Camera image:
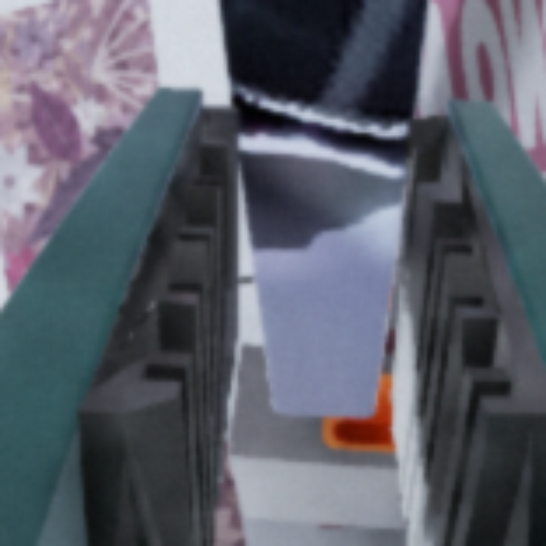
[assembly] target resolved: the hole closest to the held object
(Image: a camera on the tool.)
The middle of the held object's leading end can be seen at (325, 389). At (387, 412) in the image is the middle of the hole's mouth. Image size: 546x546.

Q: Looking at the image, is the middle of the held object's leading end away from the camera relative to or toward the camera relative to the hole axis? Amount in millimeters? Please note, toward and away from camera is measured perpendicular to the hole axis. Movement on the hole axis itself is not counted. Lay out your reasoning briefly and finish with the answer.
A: Leading end at (325, 389), hole at (387, 412)
Gap along the axis ≈ 16.1 mm
Pushed straight in, it lands at (323, 423)
Its miss has a component of 18.7 px toward the camera
Scale that way ≈ 5.36 px/mm
Offset = 18.7 / 5.36 = 3.5 mm
Answer: 3.5 mm toward
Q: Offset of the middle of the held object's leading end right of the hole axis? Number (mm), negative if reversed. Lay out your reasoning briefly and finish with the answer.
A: Leading end at (325, 389), hole at (387, 412)
Gap along the axis ≈ 16.1 mm
Pushed straight in, it lands at (323, 423)
Its miss has a component of 61.3 px left
Scale that way ≈ 5.74 px/mm
Offset = 61.3 / 5.74 = 10.7 mm
Answer: -10.7
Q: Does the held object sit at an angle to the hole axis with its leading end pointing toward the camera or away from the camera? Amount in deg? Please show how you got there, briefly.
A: Leading end at (325, 389)
50 mm back along its center line: (325, 216)
If it were straight, that would be at (330, 215)
The difference has a component of 2.1 px toward the camera
At about 7.76 px/mm, that's 2.1 / 7.76 = 0.3 mm
Its rear end leans asin(0.3 / 50) = 0° that way
Answer: 0°
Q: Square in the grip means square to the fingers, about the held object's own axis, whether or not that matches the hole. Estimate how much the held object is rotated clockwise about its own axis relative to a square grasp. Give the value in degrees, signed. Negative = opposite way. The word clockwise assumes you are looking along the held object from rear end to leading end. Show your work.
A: Across its leading end, its midline runs from (274, 386) to (375, 391)
Square in the fingers, that would run from (274, 387) to (375, 389)
So it's rolled about 2° clockwise
Answer: 2
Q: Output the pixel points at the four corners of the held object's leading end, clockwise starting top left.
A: (276, 357), (376, 362), (374, 421), (271, 416)
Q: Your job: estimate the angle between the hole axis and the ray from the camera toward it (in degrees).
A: 21
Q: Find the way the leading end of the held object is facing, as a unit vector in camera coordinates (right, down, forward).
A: [0.00, 0.51, 0.86]
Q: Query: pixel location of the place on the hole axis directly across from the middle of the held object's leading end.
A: (394, 376)
